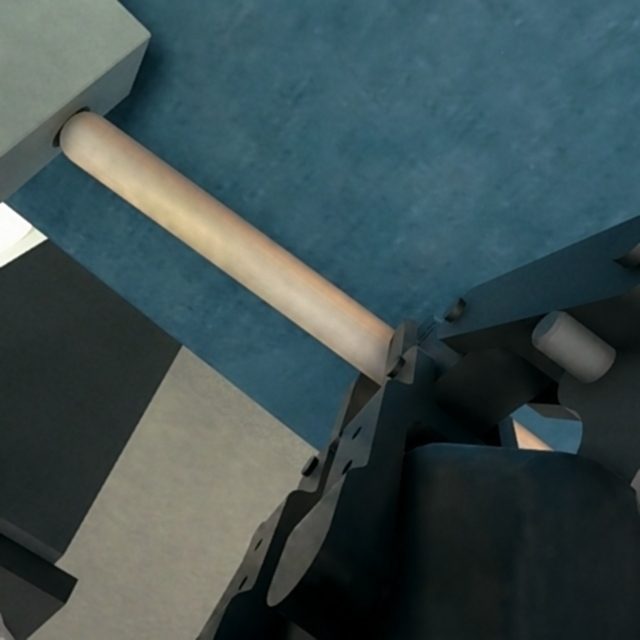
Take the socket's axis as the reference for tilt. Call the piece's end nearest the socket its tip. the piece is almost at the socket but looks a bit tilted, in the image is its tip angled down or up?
its tip is angled down.

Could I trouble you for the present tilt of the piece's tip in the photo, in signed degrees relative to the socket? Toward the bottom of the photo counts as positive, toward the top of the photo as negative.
+5°

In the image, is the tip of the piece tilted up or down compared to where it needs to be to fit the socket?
down

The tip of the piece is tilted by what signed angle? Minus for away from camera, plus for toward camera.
-14°

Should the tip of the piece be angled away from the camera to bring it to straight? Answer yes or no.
no

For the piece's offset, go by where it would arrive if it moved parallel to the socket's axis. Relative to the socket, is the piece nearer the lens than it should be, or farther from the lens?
Nearer

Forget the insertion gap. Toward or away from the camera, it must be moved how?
Away from the camera
